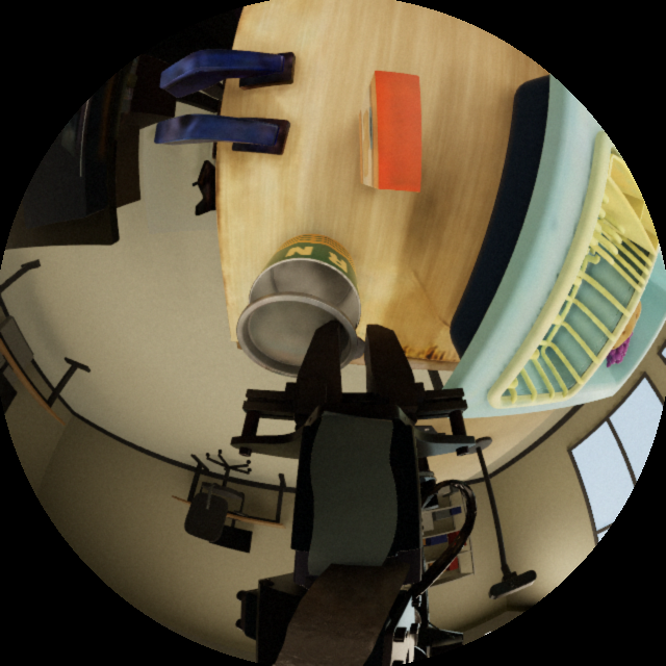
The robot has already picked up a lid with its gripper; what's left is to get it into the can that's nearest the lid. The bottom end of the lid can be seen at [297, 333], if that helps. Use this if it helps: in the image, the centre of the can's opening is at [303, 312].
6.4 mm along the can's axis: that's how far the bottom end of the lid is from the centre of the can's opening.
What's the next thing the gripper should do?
Swing the lid's back end 8 deg toward the viewer, pivoting on its leading end. Shift the lid 10 mm toward the viewer. Then push it straight in.
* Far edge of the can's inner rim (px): [294, 351]
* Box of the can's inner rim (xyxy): [250, 259, 358, 352]
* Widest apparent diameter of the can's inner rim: 109 px
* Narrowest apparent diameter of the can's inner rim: 91 px
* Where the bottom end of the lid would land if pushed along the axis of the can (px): [298, 326]
